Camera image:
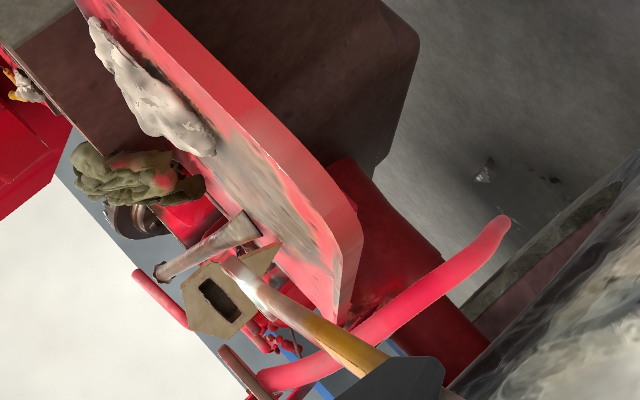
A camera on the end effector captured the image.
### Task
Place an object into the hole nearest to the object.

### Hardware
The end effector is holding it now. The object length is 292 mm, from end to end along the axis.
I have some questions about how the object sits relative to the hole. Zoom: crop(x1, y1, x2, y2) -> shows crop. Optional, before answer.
crop(150, 150, 340, 340)
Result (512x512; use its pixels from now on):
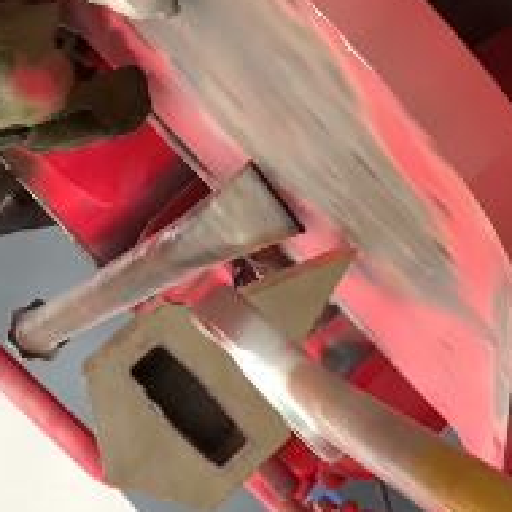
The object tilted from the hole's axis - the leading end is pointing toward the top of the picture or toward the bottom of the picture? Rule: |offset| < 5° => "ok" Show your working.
Leading end at (258, 361)
50 mm back along its center line: (329, 406)
If it were straight, that would be at (298, 387)
The difference has a component of 20.2 px toward the bottom of the picture
At about 6.94 px/mm, that's 20.2 / 6.94 = 2.9 mm
Its back end leans asin(2.9 / 50) = 3° that way, so its leading end points toward the top of the picture
=> ok
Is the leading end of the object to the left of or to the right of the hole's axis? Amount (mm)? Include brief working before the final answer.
Leading end at (258, 361), hole at (188, 406)
Gap along the axis ≈ 216.3 mm
Pushed straight in, it lands at (175, 307)
Its miss has a component of 14.7 px left
Scale that way ≈ 3.39 px/mm
Offset = 14.7 / 3.39 = 4.3 mm
=> Left, 4.3 mm
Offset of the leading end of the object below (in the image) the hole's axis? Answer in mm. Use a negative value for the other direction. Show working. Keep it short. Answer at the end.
Leading end at (258, 361), hole at (188, 406)
Gap along the axis ≈ 216.3 mm
Pushed straight in, it lands at (175, 307)
Its miss has a component of 99.6 px toward the top of the picture
Scale that way ≈ 3.38 px/mm
Offset = 99.6 / 3.38 = 29.5 mm
=> -29.5
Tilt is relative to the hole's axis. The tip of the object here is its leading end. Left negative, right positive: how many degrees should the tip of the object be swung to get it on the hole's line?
5°
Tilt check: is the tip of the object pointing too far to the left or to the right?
left
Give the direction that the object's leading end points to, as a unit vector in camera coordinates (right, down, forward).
[-0.32, 0.00, 0.95]
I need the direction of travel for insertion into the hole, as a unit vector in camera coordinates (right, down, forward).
[-0.23, 0.06, 0.97]
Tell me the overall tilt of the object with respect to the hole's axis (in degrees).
6°
